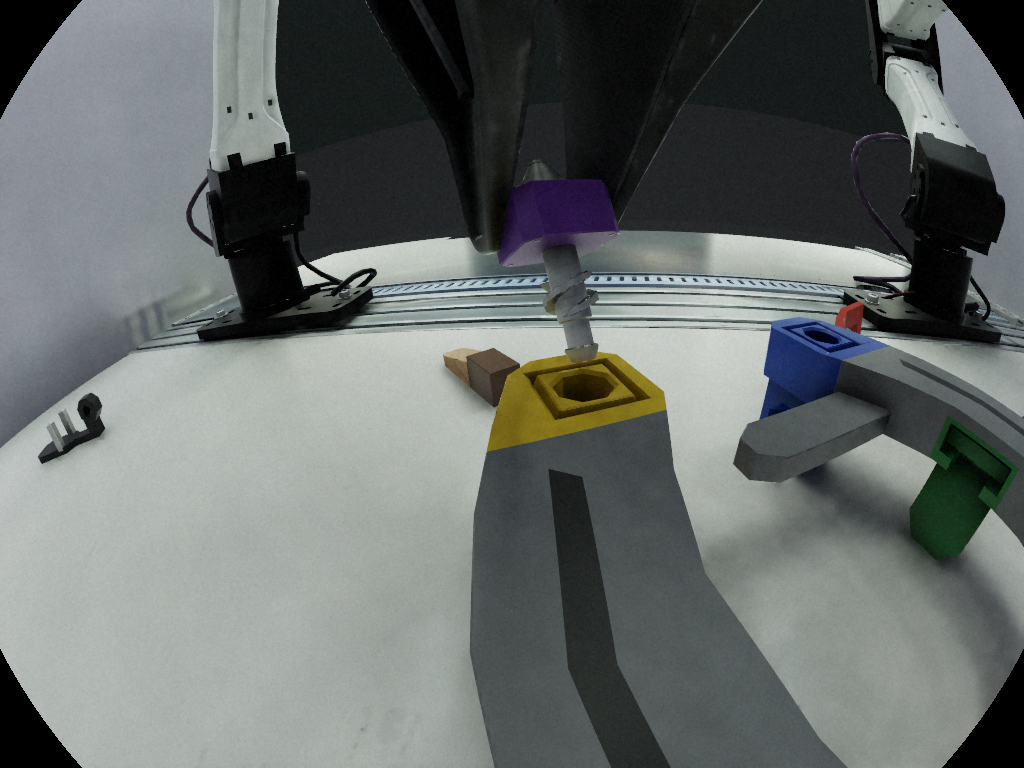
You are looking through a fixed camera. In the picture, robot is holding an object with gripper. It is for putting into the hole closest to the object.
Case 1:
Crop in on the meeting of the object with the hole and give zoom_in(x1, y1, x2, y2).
zoom_in(450, 180, 720, 450)
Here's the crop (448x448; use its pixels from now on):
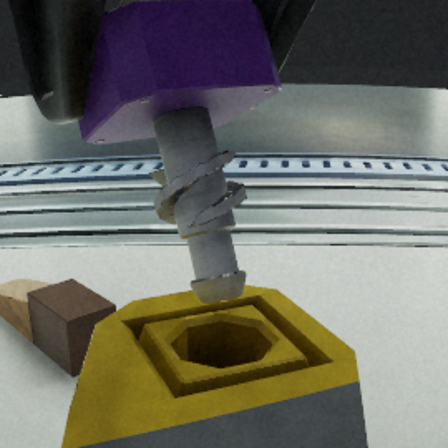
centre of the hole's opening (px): (221, 338)
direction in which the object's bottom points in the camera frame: [0.22, 0.97, 0.07]
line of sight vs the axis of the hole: 62 degrees
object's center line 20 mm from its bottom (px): (186, 140)
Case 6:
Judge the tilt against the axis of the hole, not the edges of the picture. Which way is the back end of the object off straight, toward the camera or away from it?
Away from the camera, by 22°.
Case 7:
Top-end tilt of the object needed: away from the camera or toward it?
The top end needs tilting 22° toward the camera.
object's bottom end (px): (222, 300)
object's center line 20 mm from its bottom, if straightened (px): (219, 136)
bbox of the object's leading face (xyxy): [197, 294, 247, 305]
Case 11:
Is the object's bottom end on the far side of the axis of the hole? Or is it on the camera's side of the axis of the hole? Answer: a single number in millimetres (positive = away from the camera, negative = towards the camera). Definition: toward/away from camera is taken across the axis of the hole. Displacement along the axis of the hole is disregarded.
0
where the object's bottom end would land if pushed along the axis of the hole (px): (222, 337)
